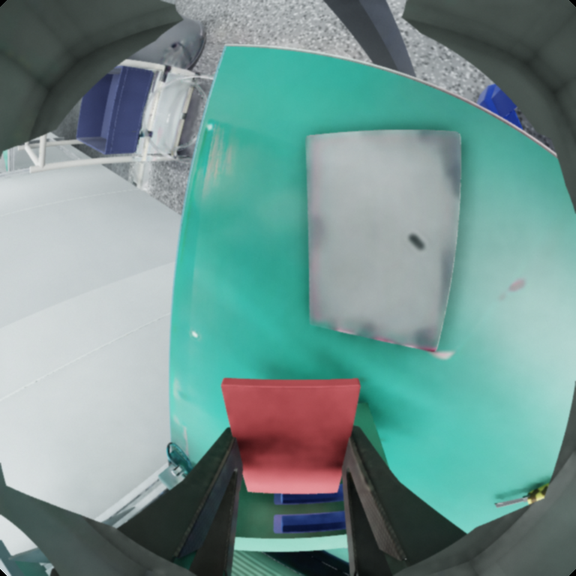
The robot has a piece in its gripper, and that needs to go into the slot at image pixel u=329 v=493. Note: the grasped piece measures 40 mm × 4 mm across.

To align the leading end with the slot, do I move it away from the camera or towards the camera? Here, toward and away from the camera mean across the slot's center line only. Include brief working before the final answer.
Leading end at (292, 490), slot at (329, 493)
Gap along the axis ≈ 5.2 mm
Pushed straight in, it lands at (292, 495)
Its miss has a component of 3.8 px towards the camera
Scale that way ≈ 1.79 px/mm
Offset = 3.8 / 1.79 = 2.1 mm
Final answer: away
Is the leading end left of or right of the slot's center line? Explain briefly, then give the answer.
Leading end at (292, 490), slot at (329, 493)
Gap along the axis ≈ 5.2 mm
Pushed straight in, it lands at (292, 495)
Its miss has a component of 36.7 px left
Scale that way ≈ 2.18 px/mm
Offset = 36.7 / 2.18 = 16.8 mm
Final answer: left
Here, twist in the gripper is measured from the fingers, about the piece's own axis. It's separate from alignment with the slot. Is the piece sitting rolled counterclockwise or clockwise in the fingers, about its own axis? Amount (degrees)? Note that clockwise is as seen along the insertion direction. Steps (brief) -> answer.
Across its leading end, its midline runs from (247, 488) to (337, 489)
Square in the fingers, that would run from (247, 489) to (337, 489)
So it's rolled about 1° clockwise
Final answer: clockwise, 1°
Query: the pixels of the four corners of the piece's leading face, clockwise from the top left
(248, 485), (336, 485), (337, 493), (247, 492)
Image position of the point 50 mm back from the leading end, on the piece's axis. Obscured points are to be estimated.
(291, 423)
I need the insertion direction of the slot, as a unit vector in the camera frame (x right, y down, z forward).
[0.02, 0.93, 0.37]
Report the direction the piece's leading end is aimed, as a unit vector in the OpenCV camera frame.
[0.02, 0.93, 0.37]
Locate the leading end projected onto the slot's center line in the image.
(330, 488)
